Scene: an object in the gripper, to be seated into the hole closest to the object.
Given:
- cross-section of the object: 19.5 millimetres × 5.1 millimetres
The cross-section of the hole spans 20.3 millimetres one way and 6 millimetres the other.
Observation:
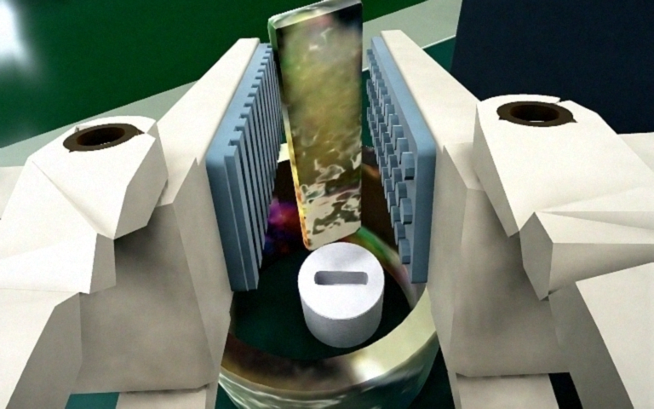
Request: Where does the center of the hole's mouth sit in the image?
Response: (341, 278)

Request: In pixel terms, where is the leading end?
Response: (332, 236)

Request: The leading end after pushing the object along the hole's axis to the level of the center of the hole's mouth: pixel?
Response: (335, 279)

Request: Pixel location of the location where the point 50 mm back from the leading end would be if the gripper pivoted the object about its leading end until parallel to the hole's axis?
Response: (324, 124)

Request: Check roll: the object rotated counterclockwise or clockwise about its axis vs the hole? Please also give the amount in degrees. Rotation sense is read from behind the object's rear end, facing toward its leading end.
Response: counterclockwise, 27 degrees

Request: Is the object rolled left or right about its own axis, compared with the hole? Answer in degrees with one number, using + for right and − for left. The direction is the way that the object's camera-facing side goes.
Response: +27

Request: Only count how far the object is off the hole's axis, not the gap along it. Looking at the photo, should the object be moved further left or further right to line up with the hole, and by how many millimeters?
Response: Further right, 2 mm

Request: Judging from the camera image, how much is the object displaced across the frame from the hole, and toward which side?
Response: 2 mm toward the left

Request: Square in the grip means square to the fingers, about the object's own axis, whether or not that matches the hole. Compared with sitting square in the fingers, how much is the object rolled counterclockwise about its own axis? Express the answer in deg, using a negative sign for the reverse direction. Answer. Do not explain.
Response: +23

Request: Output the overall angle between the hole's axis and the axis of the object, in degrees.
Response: 1 degree
